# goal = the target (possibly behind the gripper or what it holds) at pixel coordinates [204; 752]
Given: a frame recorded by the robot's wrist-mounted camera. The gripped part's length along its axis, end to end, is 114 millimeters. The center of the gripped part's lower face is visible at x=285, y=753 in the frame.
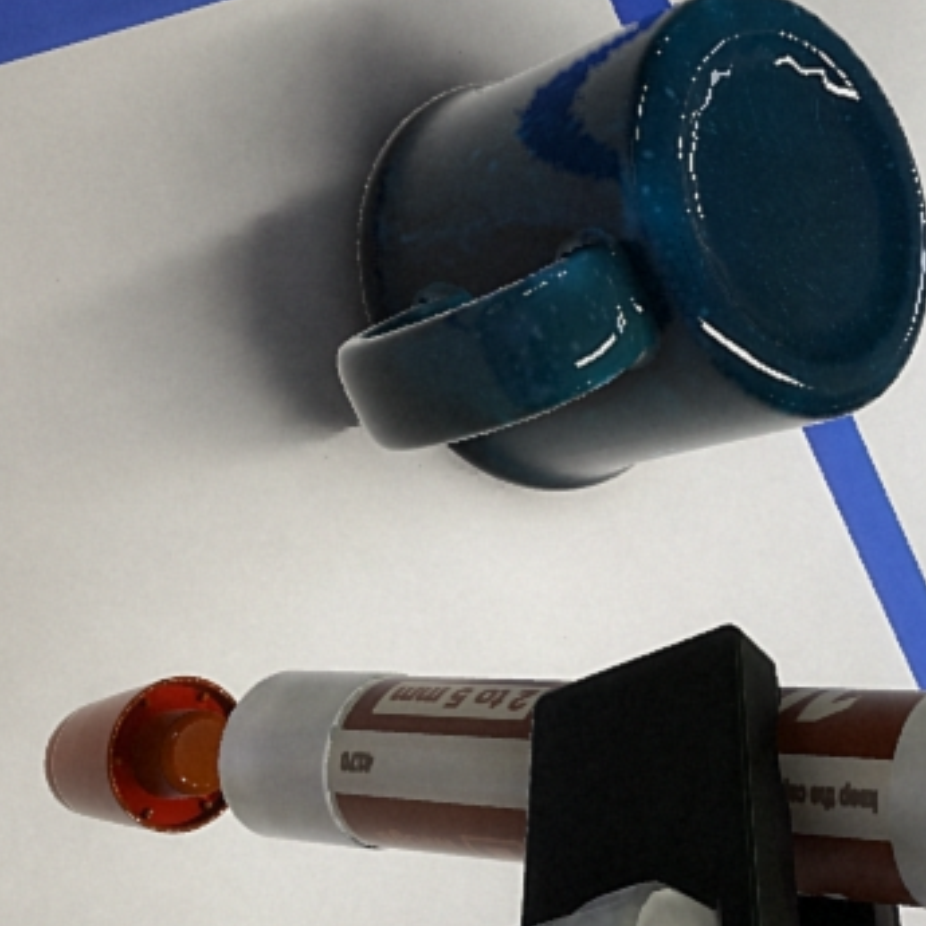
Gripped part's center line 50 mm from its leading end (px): x=644, y=777
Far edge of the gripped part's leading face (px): x=348, y=748
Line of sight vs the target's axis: 28°
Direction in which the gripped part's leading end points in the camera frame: [-0.83, 0.09, 0.54]
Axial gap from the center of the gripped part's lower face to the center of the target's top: 23.7 mm
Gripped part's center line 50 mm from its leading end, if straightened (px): x=582, y=735
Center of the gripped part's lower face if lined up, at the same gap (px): x=310, y=745
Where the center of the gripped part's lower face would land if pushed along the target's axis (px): x=179, y=759

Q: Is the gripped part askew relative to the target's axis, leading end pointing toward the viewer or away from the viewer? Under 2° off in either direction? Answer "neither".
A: Toward

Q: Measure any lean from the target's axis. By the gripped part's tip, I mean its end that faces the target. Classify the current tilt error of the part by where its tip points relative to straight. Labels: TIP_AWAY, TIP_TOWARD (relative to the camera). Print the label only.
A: TIP_TOWARD

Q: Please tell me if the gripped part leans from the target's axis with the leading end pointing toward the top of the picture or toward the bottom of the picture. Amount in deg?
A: Up, 5°

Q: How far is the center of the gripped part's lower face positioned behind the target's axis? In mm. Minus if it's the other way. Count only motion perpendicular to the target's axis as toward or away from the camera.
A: -3.1

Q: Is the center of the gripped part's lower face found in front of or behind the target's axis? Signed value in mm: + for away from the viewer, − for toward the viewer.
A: -3.1
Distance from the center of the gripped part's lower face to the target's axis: 3.2 mm
